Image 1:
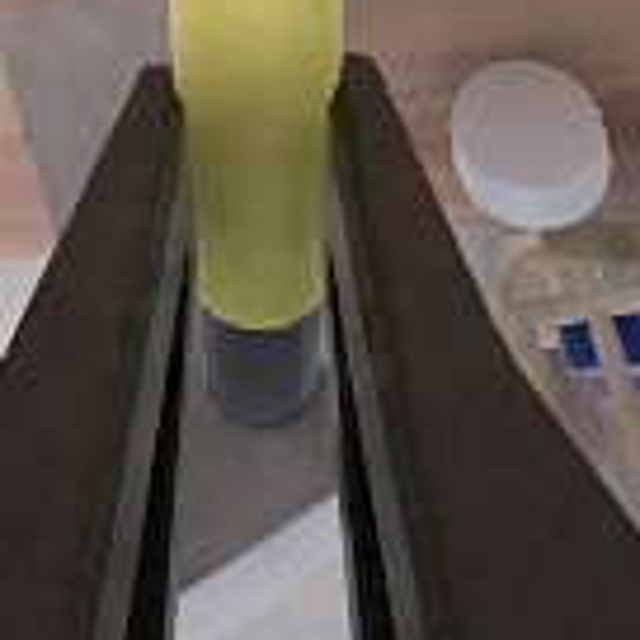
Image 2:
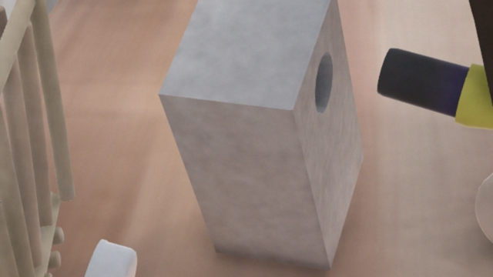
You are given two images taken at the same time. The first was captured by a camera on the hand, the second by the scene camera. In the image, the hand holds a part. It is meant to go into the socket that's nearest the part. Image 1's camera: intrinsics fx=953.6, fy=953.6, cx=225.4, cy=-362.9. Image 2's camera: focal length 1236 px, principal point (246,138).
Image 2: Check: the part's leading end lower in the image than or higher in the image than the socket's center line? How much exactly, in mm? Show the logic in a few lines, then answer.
Leading end at (384,70), socket at (324,83)
Gap along the axis ≈ 17.7 mm
Pushed straight in, it lands at (323,63)
Its miss has a component of 18.9 px up in the image
Scale that way ≈ 3.51 px/mm
Offset = 18.9 / 3.51 = 5.4 mm
Answer: 5.4 mm higher
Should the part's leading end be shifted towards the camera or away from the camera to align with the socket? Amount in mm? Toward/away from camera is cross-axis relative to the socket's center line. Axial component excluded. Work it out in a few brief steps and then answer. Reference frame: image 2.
Image 2: leading end at (384,70), socket at (324,83)
Image 1: leading end at (261,355), socket at (262,343)
Let g be the gap along the axis, d the offset away from image 2's camera, and s the offset downward in image 2
s ≈ -5.4 mm
In image 2 it looks 16.3 mm out along the axis: 0.97 g + 0.26 d = 16.3
In image 1 it looks -0.3 mm across the axis (right is positive): -0.85 d + 0.53 s = -0.3
Solving: g = 17.6 mm, d = -3.0 mm
Answer: 3.0 mm away
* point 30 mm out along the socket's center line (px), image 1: (252,255)
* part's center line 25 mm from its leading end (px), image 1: (256,229)
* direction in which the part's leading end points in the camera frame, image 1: [0.04, 0.88, 0.47]
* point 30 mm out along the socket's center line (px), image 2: (427,94)
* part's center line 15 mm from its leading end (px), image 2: (436,85)
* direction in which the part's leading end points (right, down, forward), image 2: [-0.93, -0.28, 0.25]
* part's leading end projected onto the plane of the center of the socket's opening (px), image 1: (266,401)
